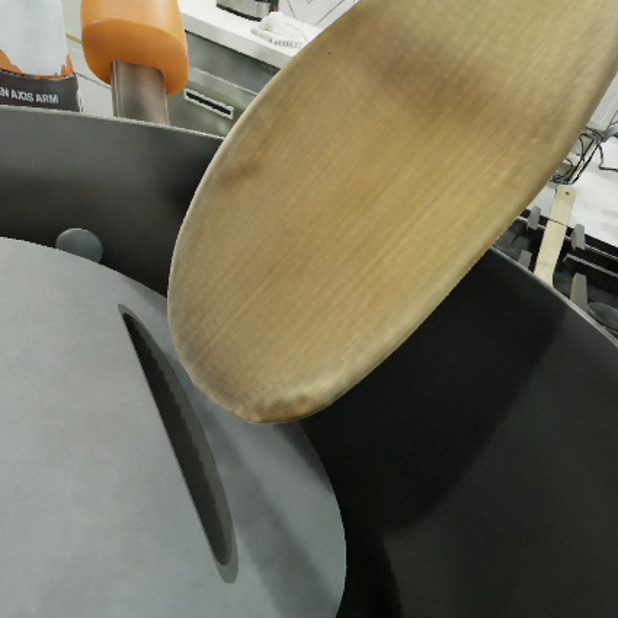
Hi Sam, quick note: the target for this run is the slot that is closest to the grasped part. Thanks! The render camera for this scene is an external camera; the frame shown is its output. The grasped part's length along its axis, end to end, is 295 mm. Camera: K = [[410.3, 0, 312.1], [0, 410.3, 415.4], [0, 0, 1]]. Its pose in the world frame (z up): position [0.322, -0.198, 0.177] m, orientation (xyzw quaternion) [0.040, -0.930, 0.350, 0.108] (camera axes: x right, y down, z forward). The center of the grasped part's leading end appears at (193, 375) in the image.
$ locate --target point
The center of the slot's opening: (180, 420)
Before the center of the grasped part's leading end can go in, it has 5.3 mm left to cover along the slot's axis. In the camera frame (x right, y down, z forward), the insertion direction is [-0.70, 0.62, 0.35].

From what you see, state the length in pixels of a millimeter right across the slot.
5.4
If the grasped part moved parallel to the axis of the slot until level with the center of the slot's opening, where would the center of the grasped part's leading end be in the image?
(178, 392)
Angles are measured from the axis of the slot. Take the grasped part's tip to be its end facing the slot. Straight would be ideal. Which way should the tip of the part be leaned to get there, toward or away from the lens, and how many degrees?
Away from the lens, 8°
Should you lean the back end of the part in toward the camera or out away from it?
toward
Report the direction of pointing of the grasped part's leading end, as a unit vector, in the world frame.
[0.51, 0.37, -0.78]
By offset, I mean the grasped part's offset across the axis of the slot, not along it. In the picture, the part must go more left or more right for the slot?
More right
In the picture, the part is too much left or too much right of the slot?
Too much left
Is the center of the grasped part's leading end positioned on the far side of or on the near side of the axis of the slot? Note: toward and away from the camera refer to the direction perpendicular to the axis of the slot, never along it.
Far side
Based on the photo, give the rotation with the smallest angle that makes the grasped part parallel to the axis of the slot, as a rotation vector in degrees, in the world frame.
[-7, 0, -4]
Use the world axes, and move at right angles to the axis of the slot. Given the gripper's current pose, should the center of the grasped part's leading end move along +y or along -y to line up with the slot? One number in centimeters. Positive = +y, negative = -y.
0.8
